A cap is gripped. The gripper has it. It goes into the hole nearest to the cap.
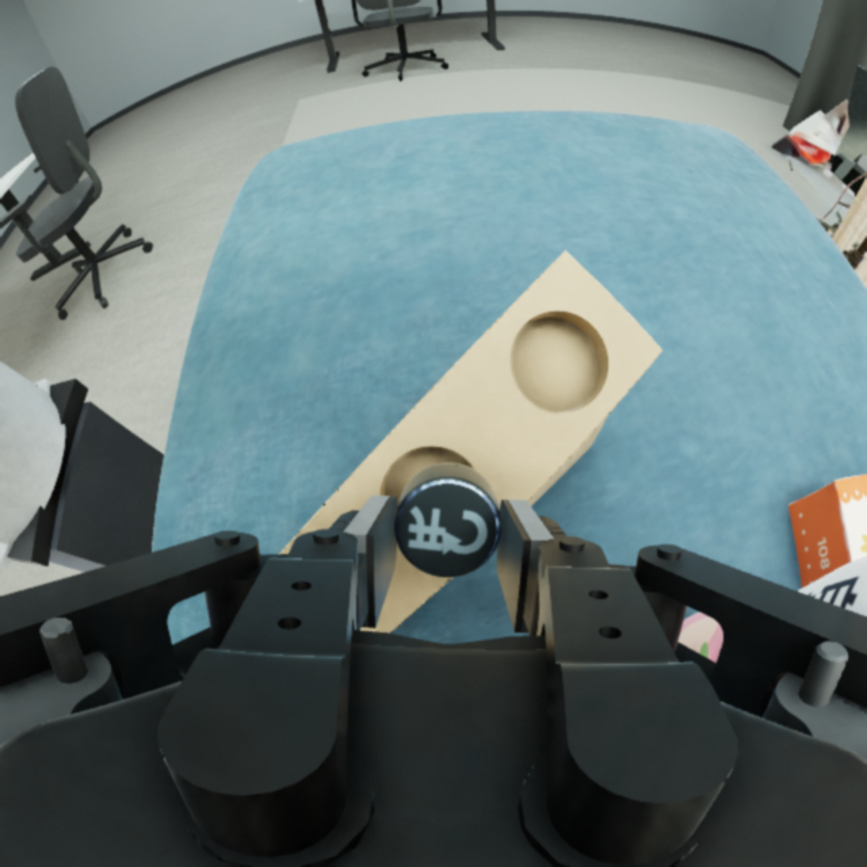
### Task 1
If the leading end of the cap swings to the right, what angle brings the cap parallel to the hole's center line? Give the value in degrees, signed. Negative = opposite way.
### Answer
-0.5

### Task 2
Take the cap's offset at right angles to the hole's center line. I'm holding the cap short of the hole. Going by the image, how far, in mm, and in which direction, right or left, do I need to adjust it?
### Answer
5.7 mm, left

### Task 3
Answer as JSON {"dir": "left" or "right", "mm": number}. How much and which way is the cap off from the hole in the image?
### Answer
{"dir": "right", "mm": 5.7}

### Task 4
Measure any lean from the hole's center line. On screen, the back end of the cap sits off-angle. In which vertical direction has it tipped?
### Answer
Down
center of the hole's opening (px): x=431, y=497
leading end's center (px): x=448, y=510
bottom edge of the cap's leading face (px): x=447, y=556
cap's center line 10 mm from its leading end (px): x=448, y=520
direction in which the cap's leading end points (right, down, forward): [0.04, -0.11, 0.99]
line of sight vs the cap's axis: 16.6°

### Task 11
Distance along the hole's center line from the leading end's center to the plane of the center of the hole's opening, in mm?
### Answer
Unclear from nearly end-on: about 15 to 31 mm. A look from the side would settle it.
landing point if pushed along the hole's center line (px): x=447, y=498
